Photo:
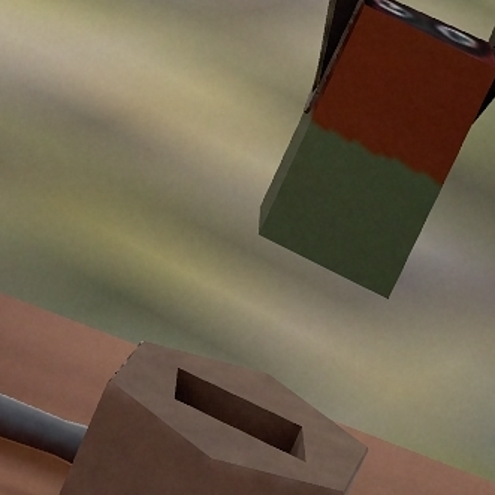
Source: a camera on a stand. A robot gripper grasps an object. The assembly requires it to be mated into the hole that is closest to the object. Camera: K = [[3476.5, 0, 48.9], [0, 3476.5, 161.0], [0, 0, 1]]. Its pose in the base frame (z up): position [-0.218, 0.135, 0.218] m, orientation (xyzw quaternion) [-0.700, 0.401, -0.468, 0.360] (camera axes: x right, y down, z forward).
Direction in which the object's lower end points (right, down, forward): [-0.38, 0.87, 0.32]
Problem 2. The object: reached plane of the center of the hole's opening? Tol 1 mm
No
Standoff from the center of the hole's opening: 35.3 mm
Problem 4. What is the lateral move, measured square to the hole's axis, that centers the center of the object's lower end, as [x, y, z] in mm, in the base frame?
[-1.1, 1.6, 0.0]
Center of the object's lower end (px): (323, 252)
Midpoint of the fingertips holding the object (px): (375, 135)
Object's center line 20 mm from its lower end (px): (367, 158)
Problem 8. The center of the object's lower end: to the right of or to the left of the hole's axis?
Right
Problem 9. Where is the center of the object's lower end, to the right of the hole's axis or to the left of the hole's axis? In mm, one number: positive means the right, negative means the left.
1.7
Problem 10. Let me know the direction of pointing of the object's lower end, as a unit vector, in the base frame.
[0.01, 0.02, -1.00]
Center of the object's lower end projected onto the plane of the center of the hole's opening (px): (249, 416)
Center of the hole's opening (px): (241, 414)
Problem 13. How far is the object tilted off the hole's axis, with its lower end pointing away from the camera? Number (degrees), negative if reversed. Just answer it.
1
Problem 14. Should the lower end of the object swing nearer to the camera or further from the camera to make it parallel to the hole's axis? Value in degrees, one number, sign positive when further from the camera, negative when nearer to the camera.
-1
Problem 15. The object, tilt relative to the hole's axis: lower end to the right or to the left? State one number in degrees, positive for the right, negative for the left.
-1
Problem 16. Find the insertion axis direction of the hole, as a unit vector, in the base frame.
[0.00, 0.00, -1.00]
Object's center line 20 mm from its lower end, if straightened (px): (365, 157)
